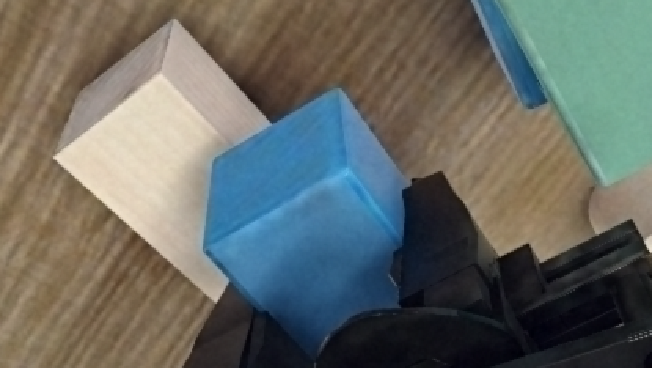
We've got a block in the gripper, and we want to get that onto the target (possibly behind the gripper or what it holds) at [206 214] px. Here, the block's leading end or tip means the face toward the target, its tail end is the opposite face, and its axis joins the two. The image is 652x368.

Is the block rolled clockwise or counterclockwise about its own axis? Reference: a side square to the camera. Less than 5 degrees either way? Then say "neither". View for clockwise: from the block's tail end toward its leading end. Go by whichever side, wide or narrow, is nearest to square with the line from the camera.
Counterclockwise
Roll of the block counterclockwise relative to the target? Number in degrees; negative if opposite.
-5
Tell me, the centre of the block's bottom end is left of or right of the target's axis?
Right
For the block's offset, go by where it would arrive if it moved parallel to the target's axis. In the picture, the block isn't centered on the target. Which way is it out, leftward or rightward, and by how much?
Rightward, 31.4 mm
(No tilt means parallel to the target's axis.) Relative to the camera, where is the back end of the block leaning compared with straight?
Away from the camera
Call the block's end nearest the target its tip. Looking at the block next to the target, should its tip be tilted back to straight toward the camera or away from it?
Its tip should be tilted back away from the camera.
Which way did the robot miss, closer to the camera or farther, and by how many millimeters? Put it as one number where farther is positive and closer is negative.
-3.2 mm
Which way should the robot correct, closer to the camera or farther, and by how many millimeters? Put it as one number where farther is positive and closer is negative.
+3.2 mm
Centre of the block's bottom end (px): [358, 229]
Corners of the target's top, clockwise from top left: [46, 156], [161, 73], [347, 266], [244, 331]
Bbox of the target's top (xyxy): [46, 73, 347, 331]
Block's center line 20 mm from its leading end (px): [364, 293]
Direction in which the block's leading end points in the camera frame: [-0.12, -0.55, 0.83]
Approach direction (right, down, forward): [-0.14, -0.52, 0.84]
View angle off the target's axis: 34 degrees
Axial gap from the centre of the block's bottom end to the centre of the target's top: 10.6 mm
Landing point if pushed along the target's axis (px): [354, 201]
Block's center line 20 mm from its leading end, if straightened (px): [366, 290]
